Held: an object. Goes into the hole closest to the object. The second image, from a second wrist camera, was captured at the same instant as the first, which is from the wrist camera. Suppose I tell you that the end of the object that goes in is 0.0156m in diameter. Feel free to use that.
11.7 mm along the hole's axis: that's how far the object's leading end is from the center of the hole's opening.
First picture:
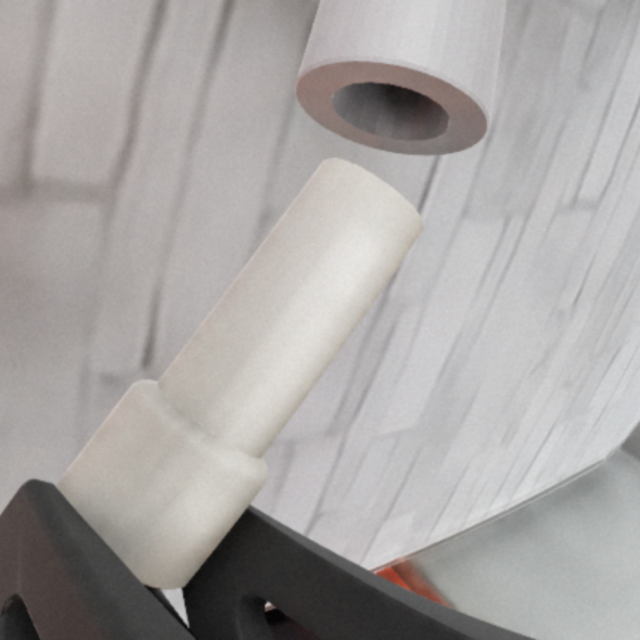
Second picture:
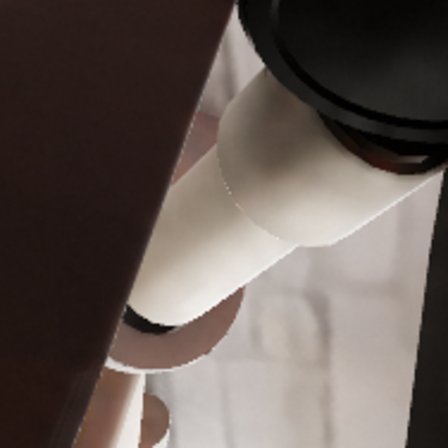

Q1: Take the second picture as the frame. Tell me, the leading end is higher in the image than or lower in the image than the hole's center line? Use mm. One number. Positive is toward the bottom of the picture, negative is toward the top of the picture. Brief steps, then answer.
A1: Leading end at [165, 270], hole at [159, 277]
Gap along the axis ≈ 11.7 mm
Pushed straight in, it lands at [157, 277]
Its miss has a component of 0.4 px toward the bottom of the picture
Scale that way ≈ 6.81 px/mm
Offset = 0.4 / 6.81 = 0.1 mm
Answer: +0.1
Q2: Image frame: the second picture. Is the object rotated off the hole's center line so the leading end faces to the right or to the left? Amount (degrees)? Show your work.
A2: Leading end at [165, 270]
50 mm back along its center line: [353, 113]
If it were straight, that would be at [225, 218]
The difference has a component of 135.4 px to the right
At about 9.7 px/mm, that's 135.4 / 9.7 = 14.0 mm
Its tail end leans asin(14.0 / 50) = 16° that way, so its leading end points to the left
Answer: 16 degrees left
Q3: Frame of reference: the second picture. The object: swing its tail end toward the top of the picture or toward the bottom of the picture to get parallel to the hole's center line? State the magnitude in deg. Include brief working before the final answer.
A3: Leading end at [165, 270]
50 mm back along its center line: [353, 113]
If it were straight, that would be at [225, 218]
The difference has a component of 119.5 px toward the top of the picture
At about 9.91 px/mm, that's 119.5 / 9.91 = 12.1 mm
Its tail end leans asin(12.1 / 50) = 14° that way, so its leading end points toward the bottom of the picture
Answer: 14 degrees down
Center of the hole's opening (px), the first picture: [390, 113]
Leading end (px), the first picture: [374, 193]
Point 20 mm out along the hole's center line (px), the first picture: [358, 253]
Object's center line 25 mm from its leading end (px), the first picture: [260, 352]
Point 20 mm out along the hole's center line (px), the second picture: [175, 263]
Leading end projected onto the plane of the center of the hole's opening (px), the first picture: [392, 114]
